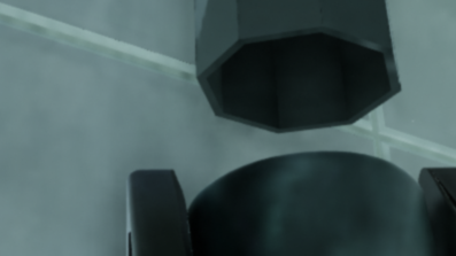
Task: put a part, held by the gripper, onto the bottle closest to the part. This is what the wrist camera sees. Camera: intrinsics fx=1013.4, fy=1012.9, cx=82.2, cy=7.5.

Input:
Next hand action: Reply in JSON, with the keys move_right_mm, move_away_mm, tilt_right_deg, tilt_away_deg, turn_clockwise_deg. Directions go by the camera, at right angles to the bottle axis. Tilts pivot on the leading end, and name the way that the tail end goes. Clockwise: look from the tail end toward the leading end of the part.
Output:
{"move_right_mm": 1.5, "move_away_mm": -10.2, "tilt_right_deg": -3, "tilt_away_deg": 0, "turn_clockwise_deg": 0}
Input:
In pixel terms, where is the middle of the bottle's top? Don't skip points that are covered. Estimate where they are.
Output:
(300, 84)
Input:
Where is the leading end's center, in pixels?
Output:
(301, 202)
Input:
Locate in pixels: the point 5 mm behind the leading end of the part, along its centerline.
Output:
(305, 232)
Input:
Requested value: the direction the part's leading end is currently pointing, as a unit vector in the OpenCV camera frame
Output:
[-0.01, -0.81, 0.59]
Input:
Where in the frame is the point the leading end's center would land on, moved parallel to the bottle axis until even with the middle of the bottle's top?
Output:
(293, 117)
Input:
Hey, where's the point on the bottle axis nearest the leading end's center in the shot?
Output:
(308, 172)
